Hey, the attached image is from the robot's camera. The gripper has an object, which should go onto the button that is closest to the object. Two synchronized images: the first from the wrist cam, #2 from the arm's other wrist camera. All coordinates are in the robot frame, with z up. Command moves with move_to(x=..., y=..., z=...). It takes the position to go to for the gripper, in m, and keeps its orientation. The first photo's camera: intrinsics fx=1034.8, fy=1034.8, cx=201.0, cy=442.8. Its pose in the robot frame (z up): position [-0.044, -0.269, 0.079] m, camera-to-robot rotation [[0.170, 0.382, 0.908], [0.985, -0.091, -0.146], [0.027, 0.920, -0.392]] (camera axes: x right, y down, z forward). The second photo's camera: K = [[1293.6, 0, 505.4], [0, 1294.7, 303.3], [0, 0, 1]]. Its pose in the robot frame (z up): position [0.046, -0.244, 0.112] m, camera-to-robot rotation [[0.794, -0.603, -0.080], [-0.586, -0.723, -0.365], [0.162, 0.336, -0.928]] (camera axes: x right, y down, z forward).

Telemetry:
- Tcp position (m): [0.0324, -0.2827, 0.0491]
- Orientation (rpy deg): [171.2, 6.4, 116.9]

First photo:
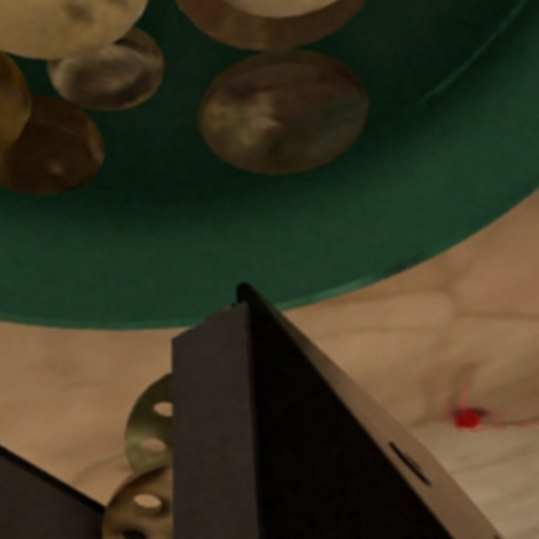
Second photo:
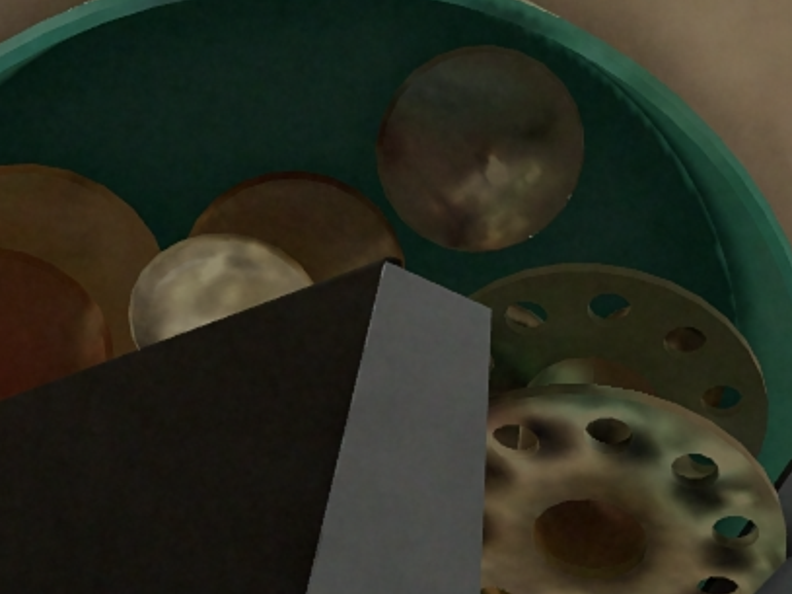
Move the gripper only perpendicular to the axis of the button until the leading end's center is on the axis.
move_to(x=0.0353, y=-0.2769, z=0.0491)
